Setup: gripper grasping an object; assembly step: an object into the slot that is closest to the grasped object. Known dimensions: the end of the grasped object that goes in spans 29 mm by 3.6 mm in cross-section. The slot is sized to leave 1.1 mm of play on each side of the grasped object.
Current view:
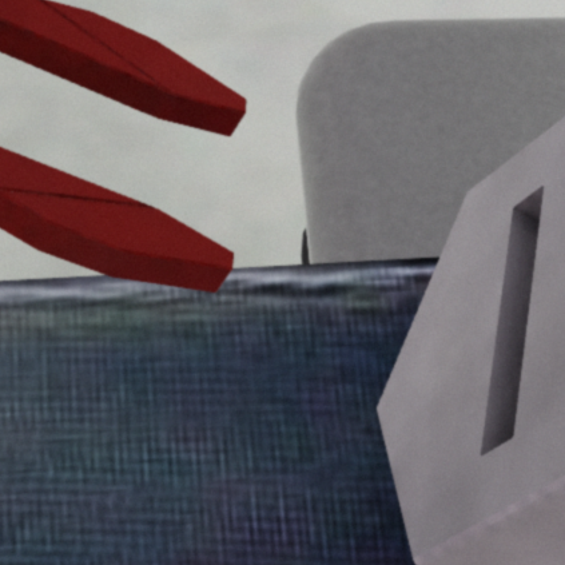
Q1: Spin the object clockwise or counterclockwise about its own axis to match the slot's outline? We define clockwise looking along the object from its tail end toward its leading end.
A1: clockwise
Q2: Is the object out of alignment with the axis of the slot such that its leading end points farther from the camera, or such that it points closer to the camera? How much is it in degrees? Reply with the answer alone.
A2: closer, 2°
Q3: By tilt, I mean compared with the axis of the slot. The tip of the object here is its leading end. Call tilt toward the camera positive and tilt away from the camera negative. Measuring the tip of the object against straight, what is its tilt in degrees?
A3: +2°
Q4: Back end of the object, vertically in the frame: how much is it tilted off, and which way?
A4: 3°, down
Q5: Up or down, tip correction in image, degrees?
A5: Down 3°
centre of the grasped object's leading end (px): (232, 192)
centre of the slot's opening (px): (513, 316)
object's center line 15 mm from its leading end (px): (66, 124)
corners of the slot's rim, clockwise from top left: (513, 207), (544, 184), (513, 437), (480, 457)
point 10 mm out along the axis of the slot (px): (430, 276)
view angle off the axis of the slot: 64°
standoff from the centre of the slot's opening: 31.0 mm
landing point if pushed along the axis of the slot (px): (511, 324)
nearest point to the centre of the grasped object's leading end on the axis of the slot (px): (235, 183)
